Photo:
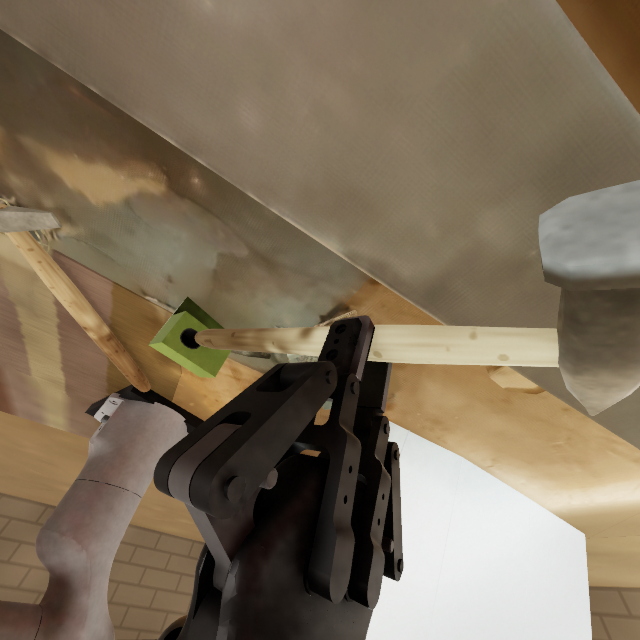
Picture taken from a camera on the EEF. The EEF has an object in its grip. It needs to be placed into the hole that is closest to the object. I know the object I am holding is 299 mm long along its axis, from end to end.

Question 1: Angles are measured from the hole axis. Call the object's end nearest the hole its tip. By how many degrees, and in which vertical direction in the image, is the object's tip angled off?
5° up
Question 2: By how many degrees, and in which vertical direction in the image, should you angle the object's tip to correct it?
5° down
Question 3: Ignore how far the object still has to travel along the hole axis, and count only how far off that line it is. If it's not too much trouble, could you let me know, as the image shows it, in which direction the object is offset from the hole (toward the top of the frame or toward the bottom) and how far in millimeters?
Toward the bottom of the frame, 2 mm
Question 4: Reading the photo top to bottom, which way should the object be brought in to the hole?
Toward the top
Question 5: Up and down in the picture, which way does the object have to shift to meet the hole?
Up
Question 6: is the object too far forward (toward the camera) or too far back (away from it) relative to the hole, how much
too far forward, 7 mm
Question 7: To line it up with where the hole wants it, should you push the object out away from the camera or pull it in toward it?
Push out
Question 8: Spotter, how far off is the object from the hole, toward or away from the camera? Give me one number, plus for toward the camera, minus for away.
+7 mm
